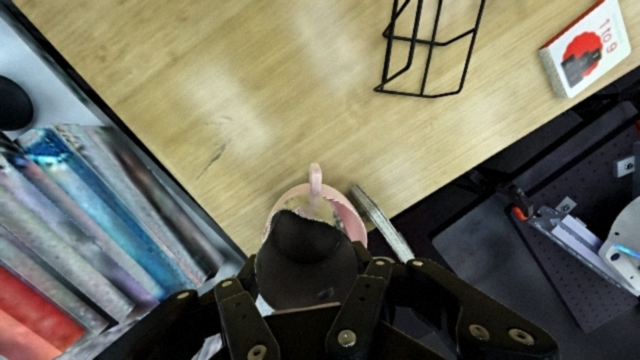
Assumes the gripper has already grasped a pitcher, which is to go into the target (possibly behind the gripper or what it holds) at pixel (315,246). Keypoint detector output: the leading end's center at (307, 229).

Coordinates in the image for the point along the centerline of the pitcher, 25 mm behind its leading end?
(307, 237)
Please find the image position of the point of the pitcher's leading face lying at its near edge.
(304, 193)
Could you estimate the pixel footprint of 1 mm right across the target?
0.8
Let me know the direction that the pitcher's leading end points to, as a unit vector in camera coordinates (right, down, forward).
[-0.07, -0.07, 0.99]
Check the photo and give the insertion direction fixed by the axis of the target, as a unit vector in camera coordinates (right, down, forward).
[-0.09, -0.27, 0.96]
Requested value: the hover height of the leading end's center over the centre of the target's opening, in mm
14.8
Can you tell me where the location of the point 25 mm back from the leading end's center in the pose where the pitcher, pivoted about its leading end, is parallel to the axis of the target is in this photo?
(307, 242)
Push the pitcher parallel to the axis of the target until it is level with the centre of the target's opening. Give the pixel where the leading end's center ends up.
(306, 222)
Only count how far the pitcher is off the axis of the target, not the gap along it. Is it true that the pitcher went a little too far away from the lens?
No
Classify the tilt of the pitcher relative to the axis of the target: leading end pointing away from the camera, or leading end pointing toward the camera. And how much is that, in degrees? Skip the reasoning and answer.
11° away
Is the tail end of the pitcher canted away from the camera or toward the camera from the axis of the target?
Toward
